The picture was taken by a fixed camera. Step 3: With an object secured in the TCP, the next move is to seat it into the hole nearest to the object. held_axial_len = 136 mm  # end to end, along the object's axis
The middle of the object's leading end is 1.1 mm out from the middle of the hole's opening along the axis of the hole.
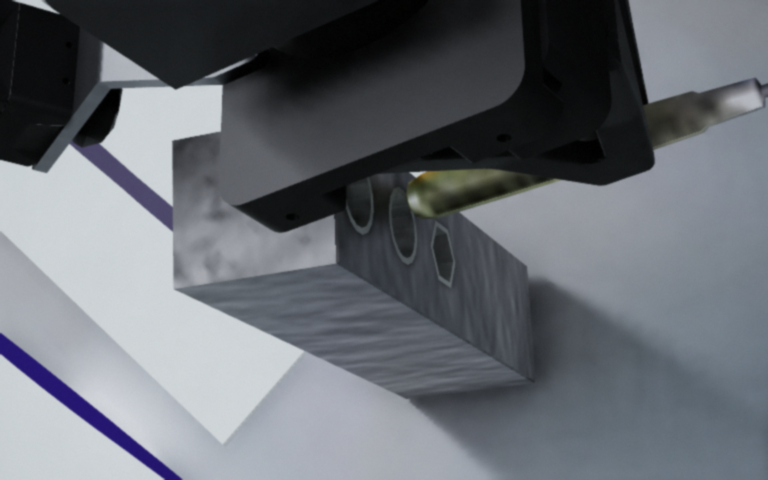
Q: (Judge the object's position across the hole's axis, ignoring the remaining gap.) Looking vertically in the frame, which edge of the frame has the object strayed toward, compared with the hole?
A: The top edge

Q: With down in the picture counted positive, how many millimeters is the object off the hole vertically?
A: -5.3 mm

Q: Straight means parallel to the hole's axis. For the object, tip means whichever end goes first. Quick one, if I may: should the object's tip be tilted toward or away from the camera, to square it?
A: Toward

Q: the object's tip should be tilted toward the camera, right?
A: yes

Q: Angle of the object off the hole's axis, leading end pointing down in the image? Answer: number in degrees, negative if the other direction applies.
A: 7

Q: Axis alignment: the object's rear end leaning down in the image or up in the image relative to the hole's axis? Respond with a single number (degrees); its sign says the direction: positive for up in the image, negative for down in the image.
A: 7

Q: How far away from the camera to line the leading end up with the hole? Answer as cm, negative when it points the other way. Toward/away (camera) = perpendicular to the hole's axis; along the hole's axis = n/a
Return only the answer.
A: -0.52

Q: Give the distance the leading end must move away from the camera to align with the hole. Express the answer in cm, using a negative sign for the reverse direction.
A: -0.52
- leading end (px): (410, 201)
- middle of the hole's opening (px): (403, 225)
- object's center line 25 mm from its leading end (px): (505, 172)
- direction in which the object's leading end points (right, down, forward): [-0.87, 0.26, 0.42]
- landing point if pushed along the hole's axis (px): (406, 202)
